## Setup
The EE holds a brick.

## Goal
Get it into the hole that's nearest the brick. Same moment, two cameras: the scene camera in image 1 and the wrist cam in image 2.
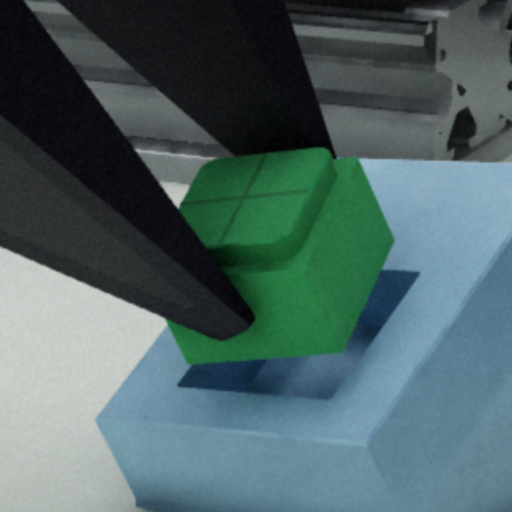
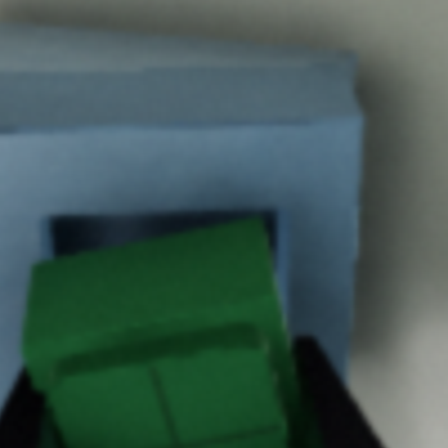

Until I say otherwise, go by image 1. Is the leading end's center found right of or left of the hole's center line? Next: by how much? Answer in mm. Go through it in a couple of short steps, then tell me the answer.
Leading end at [291, 301], hole at [298, 329]
Gap along the axis ≈ 7.0 mm
Pushed straight in, it lands at [305, 331]
Its miss has a component of 5.3 px right
Scale that way ≈ 5.54 px/mm
Offset = 5.3 / 5.54 = 1.0 mm
=> 1.0 mm right
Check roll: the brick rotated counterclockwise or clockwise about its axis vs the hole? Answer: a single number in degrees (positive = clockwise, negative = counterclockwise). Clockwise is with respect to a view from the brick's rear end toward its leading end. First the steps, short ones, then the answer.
Across its leading end, its midline runs from [214, 308] to [370, 295]
Matched to the hole, that would run from [221, 297] to [363, 306]
So it's rolled about 11° counterclockwise
=> -11
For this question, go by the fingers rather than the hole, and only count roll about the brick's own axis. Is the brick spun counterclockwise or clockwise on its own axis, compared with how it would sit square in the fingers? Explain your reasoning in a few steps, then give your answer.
Across its leading end, its midline runs from [214, 308] to [370, 295]
Square in the fingers, that would run from [222, 295] to [362, 307]
So it's rolled about 13° counterclockwise
=> Counterclockwise
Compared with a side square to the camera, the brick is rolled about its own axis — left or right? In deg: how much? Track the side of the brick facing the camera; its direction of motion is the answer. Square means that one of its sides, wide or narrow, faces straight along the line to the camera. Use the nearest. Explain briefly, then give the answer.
Across its leading end, its midline runs from [214, 308] to [370, 295]
Square to the camera, that would run from [211, 338] to [371, 264]
So it's rolled about 34° left
=> 34 degrees left
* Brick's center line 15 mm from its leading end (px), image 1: [261, 237]
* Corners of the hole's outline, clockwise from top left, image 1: [268, 263], [422, 271], [330, 400], [175, 386]
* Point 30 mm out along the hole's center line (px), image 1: [237, 201]
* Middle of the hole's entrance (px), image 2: [168, 316]
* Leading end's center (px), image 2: [171, 334]
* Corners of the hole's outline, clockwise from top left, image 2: [38, 216], [290, 207], [284, 403], [58, 412]
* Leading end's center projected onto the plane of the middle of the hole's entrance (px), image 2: [170, 306]
